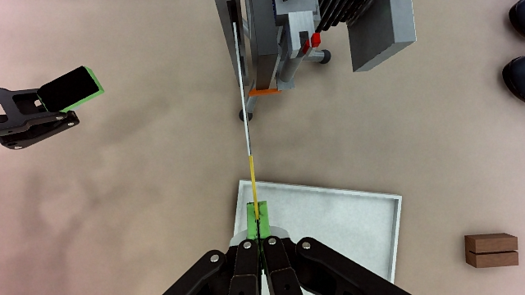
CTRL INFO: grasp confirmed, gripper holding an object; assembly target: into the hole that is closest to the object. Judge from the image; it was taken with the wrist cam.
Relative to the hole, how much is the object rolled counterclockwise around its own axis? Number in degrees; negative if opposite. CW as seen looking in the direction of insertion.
-1
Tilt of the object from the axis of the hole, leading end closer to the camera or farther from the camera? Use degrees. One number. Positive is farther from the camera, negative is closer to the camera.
1
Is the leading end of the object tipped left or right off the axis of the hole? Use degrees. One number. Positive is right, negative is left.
1
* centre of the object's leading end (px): [237, 44]
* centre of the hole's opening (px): [235, 26]
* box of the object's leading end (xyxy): [232, 22, 241, 59]
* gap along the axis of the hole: 14.8 mm
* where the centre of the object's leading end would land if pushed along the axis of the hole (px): [235, 25]
